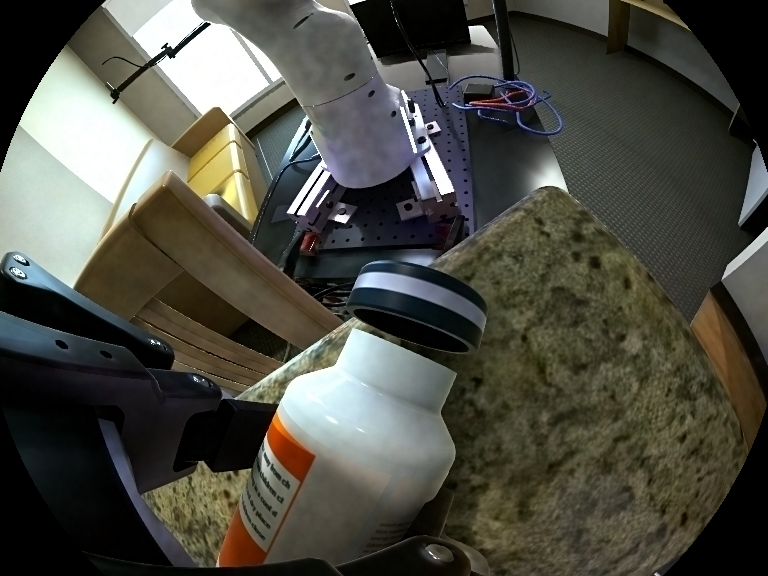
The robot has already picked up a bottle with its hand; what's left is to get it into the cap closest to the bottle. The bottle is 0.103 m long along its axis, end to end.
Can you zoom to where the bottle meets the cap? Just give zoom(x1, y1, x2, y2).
zoom(230, 156, 650, 576)
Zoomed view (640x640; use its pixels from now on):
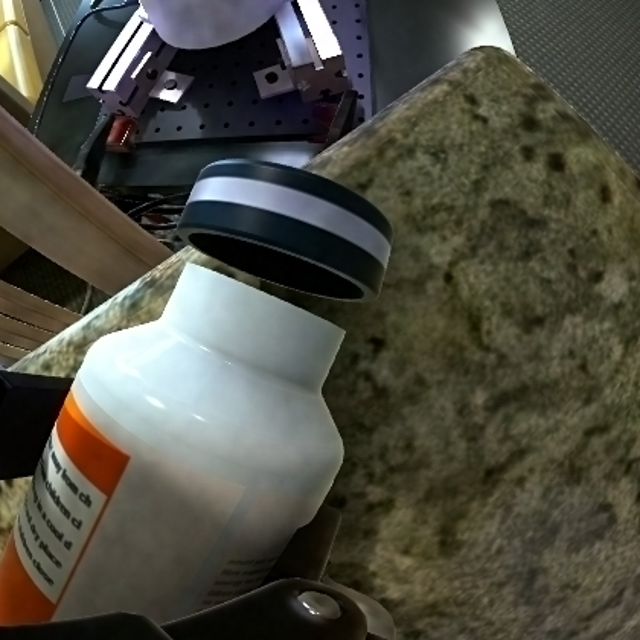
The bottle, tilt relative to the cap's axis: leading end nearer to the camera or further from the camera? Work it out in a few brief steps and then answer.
Leading end at (265, 299)
50 mm back along its center line: (156, 523)
If it were straight, that would be at (174, 535)
The difference has a component of 3.8 px further from the camera
At about 2.29 px/mm, that's 3.8 / 2.29 = 1.7 mm
Its rear end leans asin(1.7 / 50) = 2° that way, so its leading end points nearer to the camera
Final answer: Nearer
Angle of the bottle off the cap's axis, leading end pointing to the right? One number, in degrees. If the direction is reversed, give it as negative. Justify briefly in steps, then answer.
Leading end at (265, 299)
50 mm back along its center line: (156, 523)
If it were straight, that would be at (174, 535)
The difference has a component of 21.5 px to the left
At about 5.24 px/mm, that's 21.5 / 5.24 = 4.1 mm
Its rear end leans asin(4.1 / 50) = 5° that way, so its leading end points to the right
Final answer: 5
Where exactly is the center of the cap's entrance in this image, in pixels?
(274, 269)
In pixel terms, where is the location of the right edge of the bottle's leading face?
(343, 332)
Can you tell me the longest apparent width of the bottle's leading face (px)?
173 px
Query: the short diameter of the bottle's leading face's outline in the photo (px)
10 px
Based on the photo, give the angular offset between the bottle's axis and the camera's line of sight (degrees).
87°
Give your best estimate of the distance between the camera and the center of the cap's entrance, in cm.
7.9 cm
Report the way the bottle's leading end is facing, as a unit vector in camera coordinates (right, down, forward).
[0.41, -0.88, 0.24]
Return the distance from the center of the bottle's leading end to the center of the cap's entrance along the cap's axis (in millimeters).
6.0 mm
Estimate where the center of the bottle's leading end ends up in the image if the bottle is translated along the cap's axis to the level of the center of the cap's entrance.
(276, 269)
